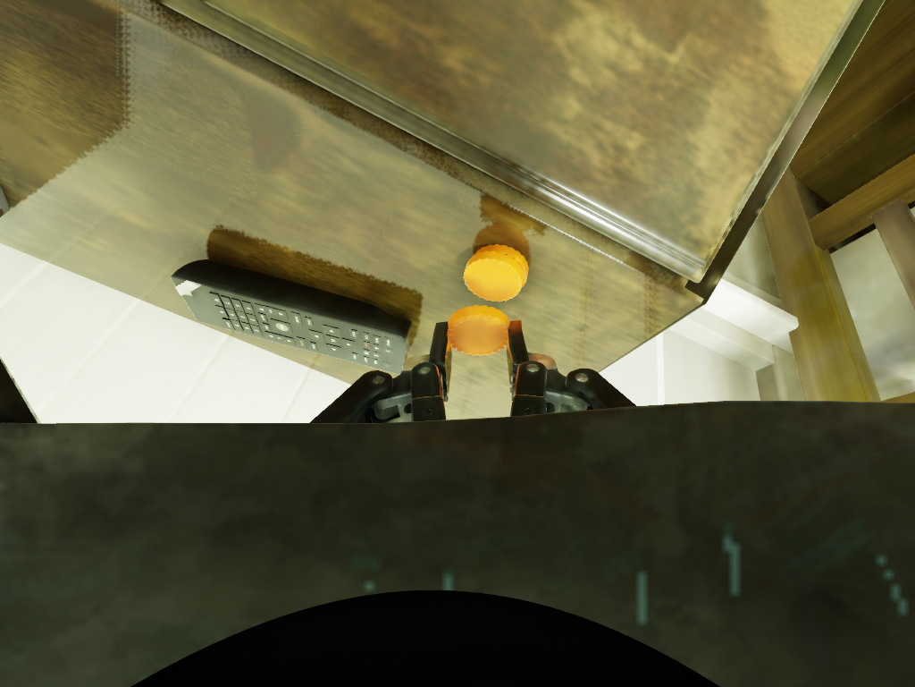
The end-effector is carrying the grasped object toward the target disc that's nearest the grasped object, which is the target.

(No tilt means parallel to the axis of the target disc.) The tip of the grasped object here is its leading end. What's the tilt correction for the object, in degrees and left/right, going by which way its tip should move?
12° right
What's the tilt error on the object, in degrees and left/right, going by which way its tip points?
12° left
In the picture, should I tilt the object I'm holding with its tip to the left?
No
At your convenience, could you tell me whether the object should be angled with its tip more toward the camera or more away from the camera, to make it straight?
Toward
